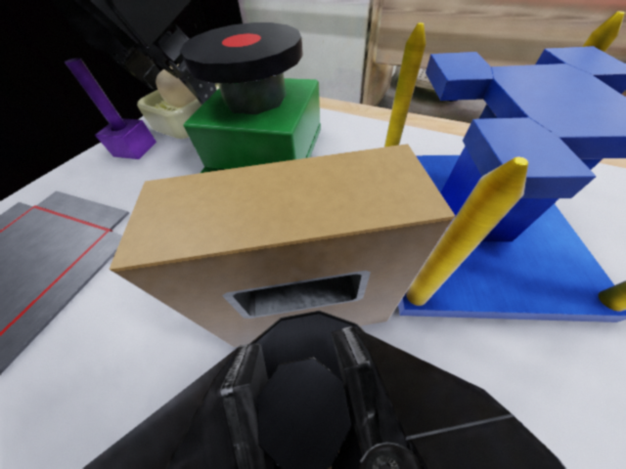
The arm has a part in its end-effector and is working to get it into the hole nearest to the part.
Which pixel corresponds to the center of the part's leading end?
[303, 321]
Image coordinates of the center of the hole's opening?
[300, 297]
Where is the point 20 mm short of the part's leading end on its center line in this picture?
[310, 372]
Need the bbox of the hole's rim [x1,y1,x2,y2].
[230, 273, 362, 317]
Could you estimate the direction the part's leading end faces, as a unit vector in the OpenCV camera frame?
[-0.17, -0.83, 0.53]
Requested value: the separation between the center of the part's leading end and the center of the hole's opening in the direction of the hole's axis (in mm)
11.0
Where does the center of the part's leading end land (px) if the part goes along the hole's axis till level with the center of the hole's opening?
[300, 297]
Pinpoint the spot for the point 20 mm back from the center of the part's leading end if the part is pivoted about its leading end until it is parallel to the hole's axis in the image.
[309, 372]
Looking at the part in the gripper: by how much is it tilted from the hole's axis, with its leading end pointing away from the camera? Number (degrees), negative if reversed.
-4
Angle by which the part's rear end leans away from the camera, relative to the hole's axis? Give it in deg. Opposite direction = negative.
+4
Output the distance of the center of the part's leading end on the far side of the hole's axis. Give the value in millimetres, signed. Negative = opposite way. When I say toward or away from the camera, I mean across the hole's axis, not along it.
+0.3
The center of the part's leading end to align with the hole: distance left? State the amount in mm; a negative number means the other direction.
-0.2
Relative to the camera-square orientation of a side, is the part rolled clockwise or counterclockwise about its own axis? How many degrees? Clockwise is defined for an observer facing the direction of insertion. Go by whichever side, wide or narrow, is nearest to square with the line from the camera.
4° counterclockwise
